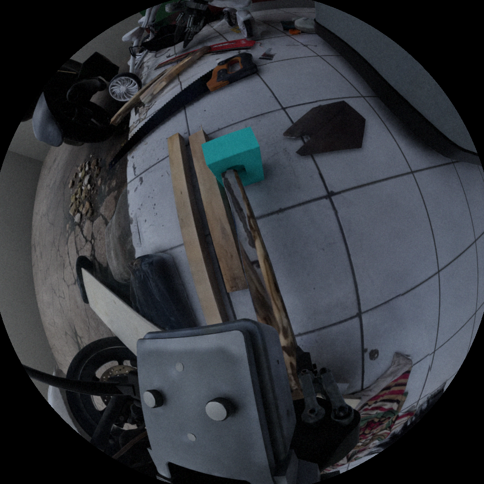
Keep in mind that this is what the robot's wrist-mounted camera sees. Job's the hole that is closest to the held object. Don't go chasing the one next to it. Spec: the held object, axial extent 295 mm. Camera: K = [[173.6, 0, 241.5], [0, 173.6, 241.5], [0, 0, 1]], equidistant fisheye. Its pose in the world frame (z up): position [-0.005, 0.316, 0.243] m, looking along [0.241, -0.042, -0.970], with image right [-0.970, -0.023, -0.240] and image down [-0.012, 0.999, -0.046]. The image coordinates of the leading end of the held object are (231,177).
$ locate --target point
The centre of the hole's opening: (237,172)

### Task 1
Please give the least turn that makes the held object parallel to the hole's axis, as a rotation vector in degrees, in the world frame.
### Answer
[-10, -3, -2]

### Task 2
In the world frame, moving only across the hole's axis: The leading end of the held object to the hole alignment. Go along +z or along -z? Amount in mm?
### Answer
Hard to tell from this view: probably between 9.0 mm -z and 3.0 mm +z. A closer look or another angle would help.

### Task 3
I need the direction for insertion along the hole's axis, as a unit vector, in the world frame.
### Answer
[0.31, -0.95, 0.00]

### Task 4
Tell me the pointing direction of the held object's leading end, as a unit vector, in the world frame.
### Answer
[0.34, -0.92, -0.19]

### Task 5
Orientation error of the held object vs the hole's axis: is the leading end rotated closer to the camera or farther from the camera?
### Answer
Farther

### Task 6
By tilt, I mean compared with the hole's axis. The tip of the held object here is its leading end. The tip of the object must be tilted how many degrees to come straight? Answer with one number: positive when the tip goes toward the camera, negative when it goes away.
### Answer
+11°

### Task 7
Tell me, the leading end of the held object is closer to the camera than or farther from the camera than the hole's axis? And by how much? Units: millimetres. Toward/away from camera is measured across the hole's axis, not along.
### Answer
Hard to tell from this view: probably between 7.0 mm closer and 6.0 mm farther. A closer look or another angle would help.
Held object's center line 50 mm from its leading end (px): (241,208)
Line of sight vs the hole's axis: 61°
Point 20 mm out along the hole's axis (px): (241,184)
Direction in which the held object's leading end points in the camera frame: [-0.27, -0.91, 0.31]
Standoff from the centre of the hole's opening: 4.9 mm
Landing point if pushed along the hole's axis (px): (230,174)
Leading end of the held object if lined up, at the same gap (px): (238,175)
